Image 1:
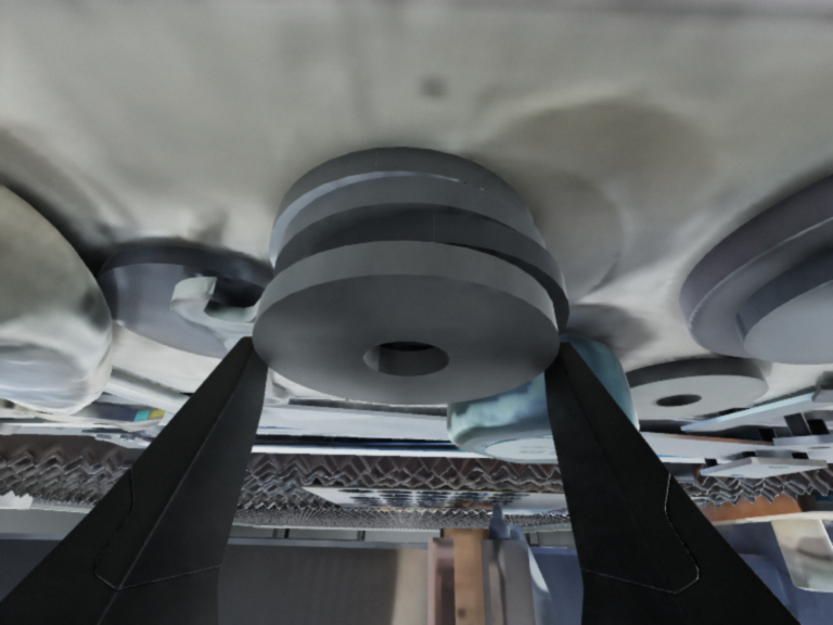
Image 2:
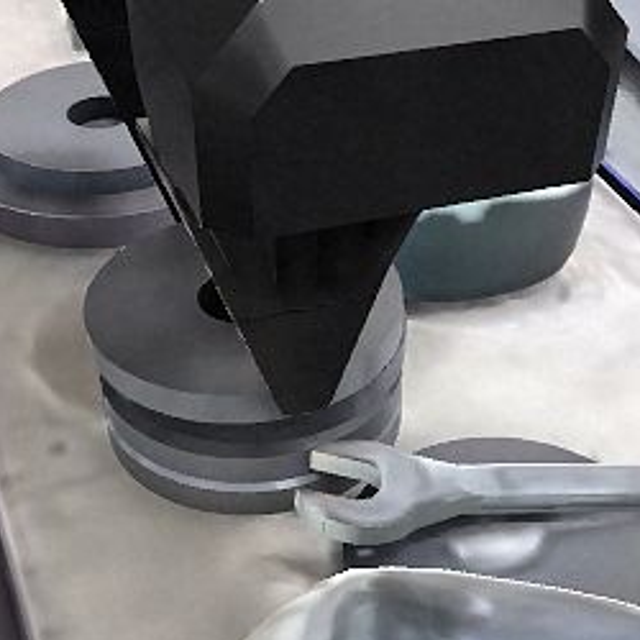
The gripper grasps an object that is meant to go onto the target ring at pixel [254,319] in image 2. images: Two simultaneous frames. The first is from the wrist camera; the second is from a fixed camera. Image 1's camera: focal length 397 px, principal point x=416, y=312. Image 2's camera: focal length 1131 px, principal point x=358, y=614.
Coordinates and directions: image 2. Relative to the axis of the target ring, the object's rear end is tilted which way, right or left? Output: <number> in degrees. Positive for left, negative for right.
1
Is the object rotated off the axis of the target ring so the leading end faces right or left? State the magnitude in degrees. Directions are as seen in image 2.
Right, 1°
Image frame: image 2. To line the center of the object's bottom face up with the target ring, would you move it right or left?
Right
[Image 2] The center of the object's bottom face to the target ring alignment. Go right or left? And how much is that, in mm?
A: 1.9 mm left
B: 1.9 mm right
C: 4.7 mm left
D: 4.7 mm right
B
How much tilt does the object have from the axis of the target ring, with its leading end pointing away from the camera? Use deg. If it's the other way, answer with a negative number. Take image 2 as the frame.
0
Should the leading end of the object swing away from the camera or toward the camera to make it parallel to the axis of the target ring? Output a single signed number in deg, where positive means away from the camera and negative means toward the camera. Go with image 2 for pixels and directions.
0
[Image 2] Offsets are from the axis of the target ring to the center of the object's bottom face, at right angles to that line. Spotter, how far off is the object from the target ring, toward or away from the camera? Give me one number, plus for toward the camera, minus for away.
+6.0 mm
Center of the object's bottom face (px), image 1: x=407, y=333
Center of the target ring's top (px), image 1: x=426, y=329
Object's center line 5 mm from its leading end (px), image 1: x=406, y=351
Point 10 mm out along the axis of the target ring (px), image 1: x=426, y=363
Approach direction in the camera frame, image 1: [0.02, -0.87, 0.50]
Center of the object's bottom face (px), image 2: x=246, y=322
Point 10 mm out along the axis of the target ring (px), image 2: x=251, y=283
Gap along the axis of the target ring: 3.2 mm
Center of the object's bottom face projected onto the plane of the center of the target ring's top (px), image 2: x=247, y=334
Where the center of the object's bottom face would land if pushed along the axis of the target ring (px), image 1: x=407, y=323
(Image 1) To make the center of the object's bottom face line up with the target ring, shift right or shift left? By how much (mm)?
Right, 5.2 mm
